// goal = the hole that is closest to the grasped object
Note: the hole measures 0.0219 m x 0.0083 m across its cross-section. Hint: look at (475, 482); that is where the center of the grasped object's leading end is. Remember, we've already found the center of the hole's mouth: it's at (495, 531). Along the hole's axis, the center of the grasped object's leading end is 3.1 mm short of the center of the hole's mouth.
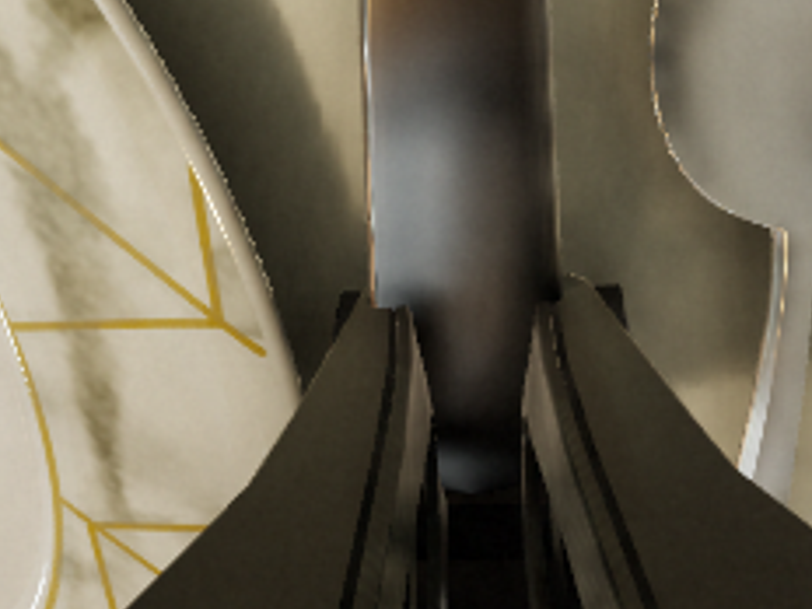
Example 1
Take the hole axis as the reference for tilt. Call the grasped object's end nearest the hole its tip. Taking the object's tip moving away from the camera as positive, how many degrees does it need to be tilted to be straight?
-11°
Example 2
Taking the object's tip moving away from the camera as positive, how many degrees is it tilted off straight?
11°
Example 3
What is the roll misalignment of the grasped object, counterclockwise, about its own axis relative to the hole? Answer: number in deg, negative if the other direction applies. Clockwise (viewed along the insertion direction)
3
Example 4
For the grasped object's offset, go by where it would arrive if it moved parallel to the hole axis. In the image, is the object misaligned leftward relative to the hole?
Yes
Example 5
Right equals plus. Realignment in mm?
2 mm
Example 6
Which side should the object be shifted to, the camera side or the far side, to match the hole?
The camera side, 4 mm.
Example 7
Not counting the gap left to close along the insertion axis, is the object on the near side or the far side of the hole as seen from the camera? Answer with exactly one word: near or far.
far
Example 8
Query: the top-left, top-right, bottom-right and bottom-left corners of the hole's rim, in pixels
(384, 504), (607, 499), (614, 555), (377, 561)
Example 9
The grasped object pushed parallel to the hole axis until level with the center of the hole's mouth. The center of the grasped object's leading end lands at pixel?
(476, 505)
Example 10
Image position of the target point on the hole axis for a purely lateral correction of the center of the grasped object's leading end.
(494, 507)
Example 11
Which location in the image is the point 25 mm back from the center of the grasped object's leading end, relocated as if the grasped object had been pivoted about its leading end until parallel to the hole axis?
(464, 265)
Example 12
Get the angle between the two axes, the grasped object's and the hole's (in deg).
11°
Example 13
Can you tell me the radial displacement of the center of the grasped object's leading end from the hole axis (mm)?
4 mm
